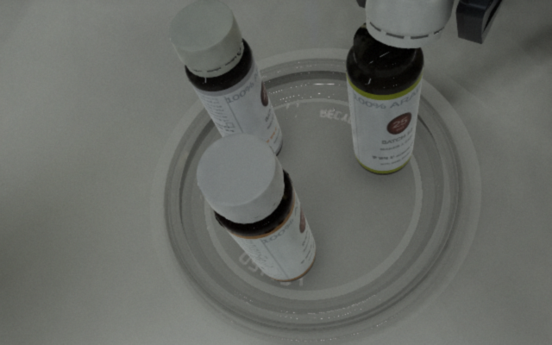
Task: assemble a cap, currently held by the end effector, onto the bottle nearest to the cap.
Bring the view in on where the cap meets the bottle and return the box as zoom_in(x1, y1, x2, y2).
zoom_in(330, 0, 510, 180)
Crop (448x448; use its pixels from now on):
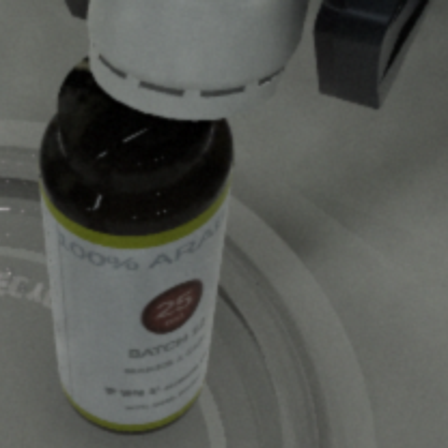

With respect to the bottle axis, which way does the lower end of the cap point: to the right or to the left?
Left

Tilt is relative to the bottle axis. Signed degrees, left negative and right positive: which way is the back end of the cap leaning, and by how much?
+6.5°

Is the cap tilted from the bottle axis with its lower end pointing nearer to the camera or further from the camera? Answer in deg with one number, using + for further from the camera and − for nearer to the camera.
-14.8

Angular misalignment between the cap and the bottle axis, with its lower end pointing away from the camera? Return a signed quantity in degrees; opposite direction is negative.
-14.8

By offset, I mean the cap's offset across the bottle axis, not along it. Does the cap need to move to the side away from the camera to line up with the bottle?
Yes

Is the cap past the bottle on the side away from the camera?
No

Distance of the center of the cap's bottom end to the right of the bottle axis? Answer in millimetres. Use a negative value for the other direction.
+5.3

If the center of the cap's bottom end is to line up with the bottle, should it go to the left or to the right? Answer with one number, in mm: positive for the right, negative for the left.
-5.3

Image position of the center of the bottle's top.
x=135, y=98

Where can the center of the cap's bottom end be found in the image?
x=184, y=65

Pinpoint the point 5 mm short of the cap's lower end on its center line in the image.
x=192, y=23

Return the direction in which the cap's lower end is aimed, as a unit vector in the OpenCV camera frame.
[0.04, 0.64, 0.76]

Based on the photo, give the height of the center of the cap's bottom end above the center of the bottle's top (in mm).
8.9 mm

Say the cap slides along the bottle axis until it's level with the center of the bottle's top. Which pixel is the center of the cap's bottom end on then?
x=180, y=120

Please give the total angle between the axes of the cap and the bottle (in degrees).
16.1°
